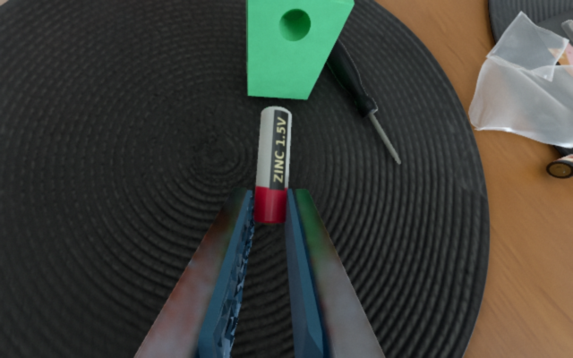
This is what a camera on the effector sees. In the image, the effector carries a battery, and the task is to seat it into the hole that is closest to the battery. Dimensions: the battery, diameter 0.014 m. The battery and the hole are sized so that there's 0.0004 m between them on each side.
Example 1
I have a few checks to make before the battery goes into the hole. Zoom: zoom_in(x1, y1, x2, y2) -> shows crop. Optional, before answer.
zoom_in(150, 0, 440, 290)
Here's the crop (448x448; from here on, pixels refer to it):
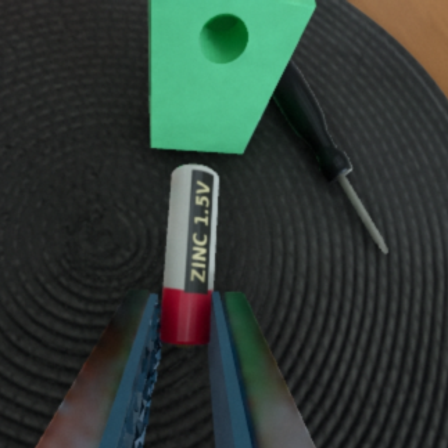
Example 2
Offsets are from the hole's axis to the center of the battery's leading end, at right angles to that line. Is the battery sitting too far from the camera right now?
Yes
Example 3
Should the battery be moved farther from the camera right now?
No
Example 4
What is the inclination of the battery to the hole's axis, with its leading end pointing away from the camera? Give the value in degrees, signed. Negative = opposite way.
-2
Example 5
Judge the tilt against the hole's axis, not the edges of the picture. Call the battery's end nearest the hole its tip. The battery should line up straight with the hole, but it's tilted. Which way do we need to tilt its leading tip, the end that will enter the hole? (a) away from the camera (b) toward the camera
a
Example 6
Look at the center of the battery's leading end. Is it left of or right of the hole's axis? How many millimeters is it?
Left, 11 mm
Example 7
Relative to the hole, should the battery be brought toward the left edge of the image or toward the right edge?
It should be brought toward the right edge.
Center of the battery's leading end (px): (195, 174)
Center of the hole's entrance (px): (223, 40)
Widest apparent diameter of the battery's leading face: 47 px
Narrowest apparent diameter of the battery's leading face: 24 px
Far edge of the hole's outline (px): (223, 63)
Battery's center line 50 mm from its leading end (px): (184, 344)
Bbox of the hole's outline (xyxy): [198, 13, 248, 64]
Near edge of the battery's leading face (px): (192, 161)
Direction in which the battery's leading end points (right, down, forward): [0.05, -0.99, 0.16]
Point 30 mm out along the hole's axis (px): (231, 129)
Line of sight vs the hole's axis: 40 deg
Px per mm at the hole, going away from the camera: 3.4
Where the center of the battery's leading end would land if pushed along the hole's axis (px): (189, 68)
